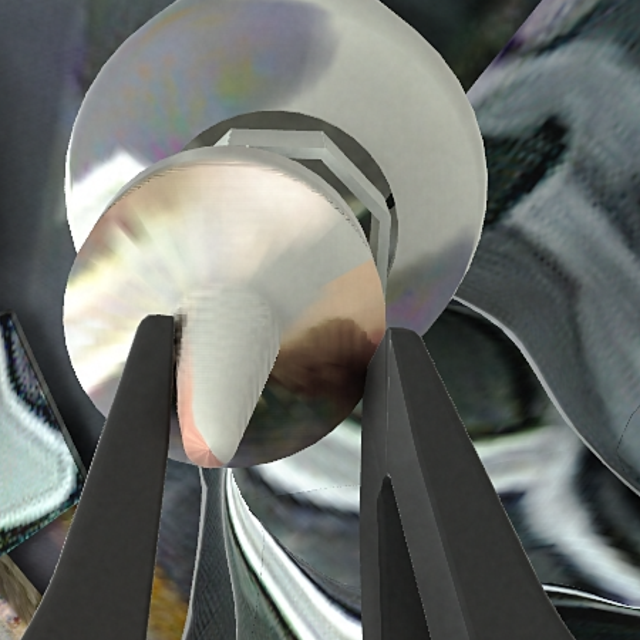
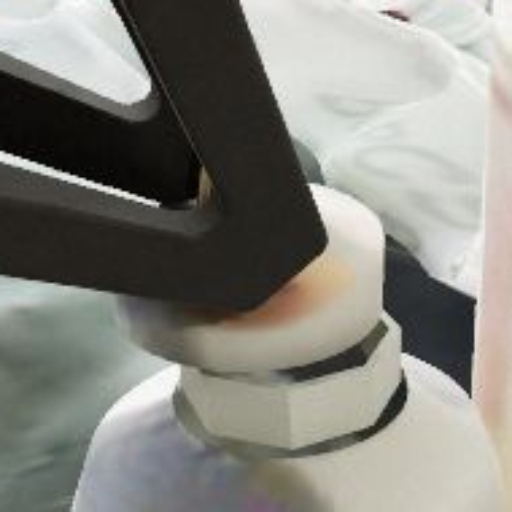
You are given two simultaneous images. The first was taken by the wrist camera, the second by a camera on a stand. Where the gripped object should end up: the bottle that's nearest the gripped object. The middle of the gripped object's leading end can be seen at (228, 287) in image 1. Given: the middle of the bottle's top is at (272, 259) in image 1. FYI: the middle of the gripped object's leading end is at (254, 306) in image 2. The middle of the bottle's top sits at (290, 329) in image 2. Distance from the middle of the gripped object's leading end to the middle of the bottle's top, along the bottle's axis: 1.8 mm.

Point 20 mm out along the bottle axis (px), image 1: (272, 320)
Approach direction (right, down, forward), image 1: [0.03, -0.31, 0.95]
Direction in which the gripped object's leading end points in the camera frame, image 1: [0.02, -0.29, 0.96]
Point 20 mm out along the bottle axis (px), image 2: (282, 207)
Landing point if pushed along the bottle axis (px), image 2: (255, 316)
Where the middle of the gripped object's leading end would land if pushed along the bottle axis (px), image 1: (229, 282)
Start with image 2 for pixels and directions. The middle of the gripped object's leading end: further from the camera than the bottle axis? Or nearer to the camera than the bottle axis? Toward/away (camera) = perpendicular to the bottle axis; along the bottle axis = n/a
Further
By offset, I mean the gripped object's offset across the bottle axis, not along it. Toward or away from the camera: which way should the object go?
Toward the camera
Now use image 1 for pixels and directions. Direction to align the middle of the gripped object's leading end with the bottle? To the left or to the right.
Right
